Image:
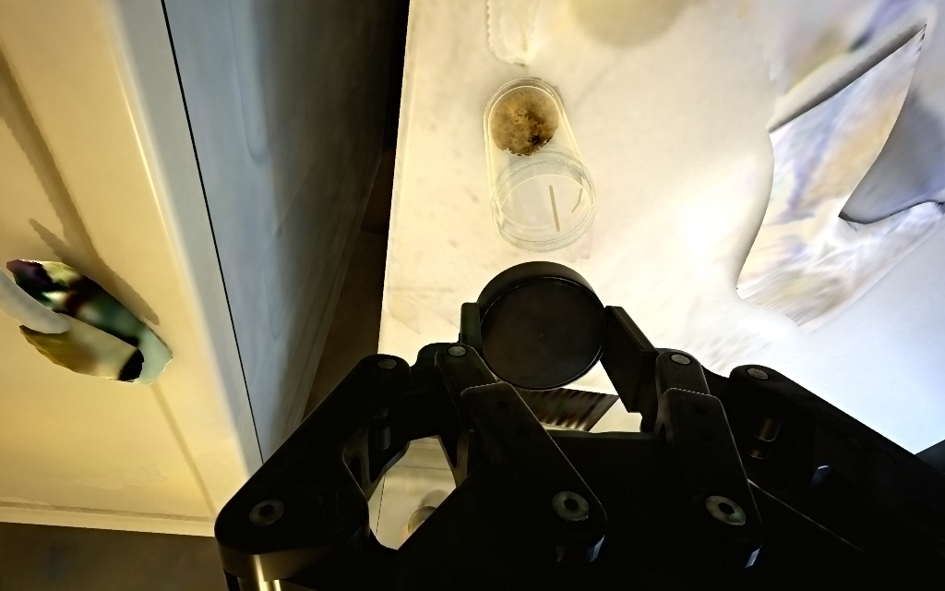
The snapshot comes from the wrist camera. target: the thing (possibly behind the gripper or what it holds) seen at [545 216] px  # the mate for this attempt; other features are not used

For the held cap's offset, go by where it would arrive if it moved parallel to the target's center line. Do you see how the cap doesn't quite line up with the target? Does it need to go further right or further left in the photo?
It needs to go further right.
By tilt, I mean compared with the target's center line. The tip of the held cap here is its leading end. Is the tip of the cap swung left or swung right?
It's swung left.
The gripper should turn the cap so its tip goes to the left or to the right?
So the tip goes to the right.
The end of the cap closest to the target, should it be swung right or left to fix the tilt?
It should be swung right.
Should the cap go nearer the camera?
Yes
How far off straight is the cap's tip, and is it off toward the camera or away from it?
18°, away from the camera
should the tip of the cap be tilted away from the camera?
no
